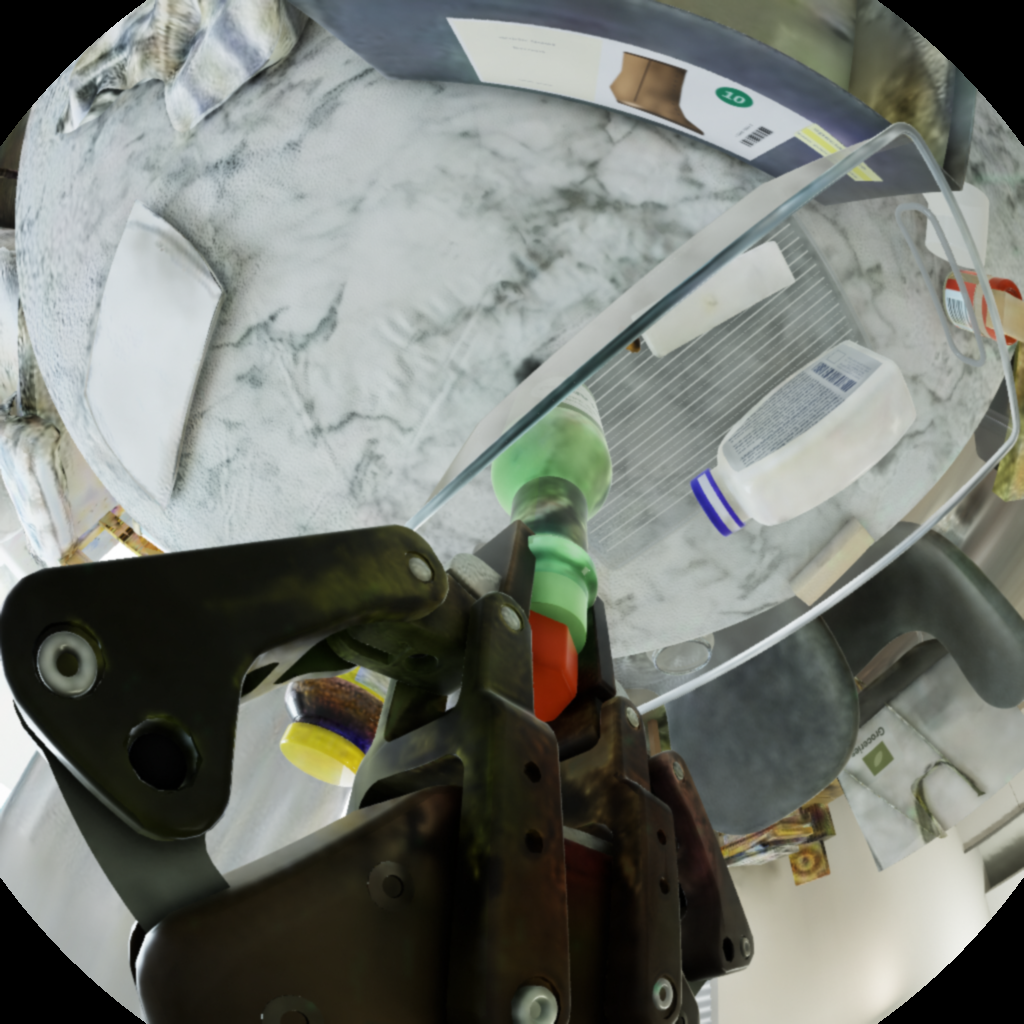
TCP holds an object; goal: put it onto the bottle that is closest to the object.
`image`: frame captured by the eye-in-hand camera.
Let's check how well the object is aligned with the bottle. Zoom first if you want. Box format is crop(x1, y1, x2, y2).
crop(410, 520, 630, 740)
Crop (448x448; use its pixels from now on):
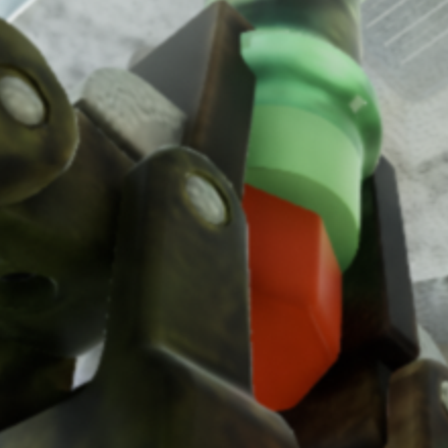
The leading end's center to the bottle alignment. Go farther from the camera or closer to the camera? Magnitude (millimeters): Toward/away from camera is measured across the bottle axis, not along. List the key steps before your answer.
Leading end at (234, 267), bottle at (261, 240)
Gap along the axis ≈ 1.5 mm
Pushed straight on, it lands at (235, 257)
Its miss has a component of 20.0 px farther from the camera
Scale that way ≈ 5.94 px/mm
Offset = 20.0 / 5.94 = 3.4 mm
Answer: Closer, 3.4 mm
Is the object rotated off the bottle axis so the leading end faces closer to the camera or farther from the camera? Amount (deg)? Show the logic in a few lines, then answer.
Leading end at (234, 267)
10 mm back along its center line: (225, 331)
If it were straight, that would be at (225, 336)
The difference has a component of 4.0 px closer to the camera
At about 5.63 px/mm, that's 4.0 / 5.63 = 0.7 mm
Its tail end leans asin(0.7 / 10) = 4° that way, so its leading end points farther from the camera
Answer: Farther, 4 deg
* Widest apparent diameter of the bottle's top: 195 px
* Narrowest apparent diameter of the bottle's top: 134 px
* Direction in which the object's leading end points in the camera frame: [0.11, -0.43, 0.89]
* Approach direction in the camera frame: [0.11, -0.50, 0.86]
